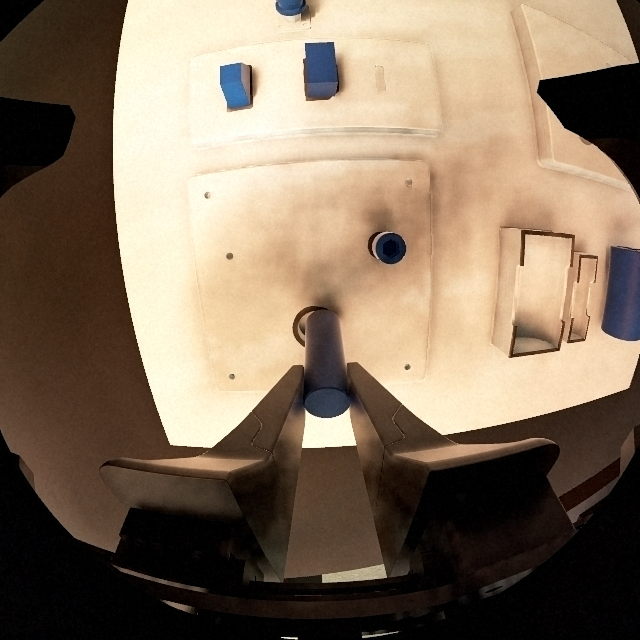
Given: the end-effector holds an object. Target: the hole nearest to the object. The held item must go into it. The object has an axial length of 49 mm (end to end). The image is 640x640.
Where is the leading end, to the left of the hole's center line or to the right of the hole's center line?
right
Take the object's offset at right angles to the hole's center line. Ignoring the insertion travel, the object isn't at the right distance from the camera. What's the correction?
Move it farther from the camera.
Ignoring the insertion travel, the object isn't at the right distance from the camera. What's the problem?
It's too close to the camera.
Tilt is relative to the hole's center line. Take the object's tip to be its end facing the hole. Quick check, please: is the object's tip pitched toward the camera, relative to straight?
Yes
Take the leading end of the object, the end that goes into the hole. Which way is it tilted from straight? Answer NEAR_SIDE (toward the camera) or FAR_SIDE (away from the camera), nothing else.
NEAR_SIDE
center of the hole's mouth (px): (315, 328)
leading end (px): (323, 323)
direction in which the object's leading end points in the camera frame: [-0.02, -0.54, 0.84]
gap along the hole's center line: 2 mm
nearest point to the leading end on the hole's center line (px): (315, 330)
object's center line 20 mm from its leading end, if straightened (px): (324, 340)
